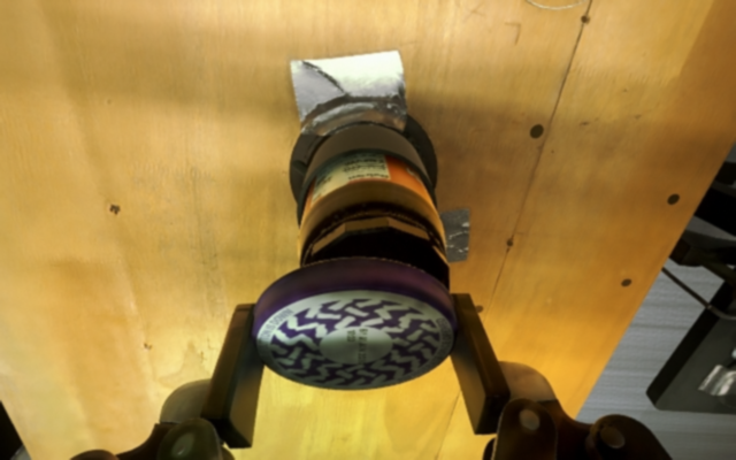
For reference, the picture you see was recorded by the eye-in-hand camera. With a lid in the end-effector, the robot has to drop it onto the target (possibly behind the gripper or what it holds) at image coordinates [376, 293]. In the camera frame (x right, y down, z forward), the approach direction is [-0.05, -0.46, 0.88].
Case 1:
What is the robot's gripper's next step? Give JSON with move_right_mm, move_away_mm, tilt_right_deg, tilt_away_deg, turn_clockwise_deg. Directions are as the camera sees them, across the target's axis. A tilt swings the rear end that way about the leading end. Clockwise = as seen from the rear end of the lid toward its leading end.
{"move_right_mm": 8.1, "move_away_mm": 4.7, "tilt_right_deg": 1, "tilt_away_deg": -16, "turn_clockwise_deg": 0}
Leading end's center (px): (355, 322)
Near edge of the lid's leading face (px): (348, 256)
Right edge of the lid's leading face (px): (454, 317)
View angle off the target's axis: 38°
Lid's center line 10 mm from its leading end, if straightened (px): (356, 344)
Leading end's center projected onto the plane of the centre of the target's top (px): (354, 284)
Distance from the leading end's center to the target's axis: 9 mm
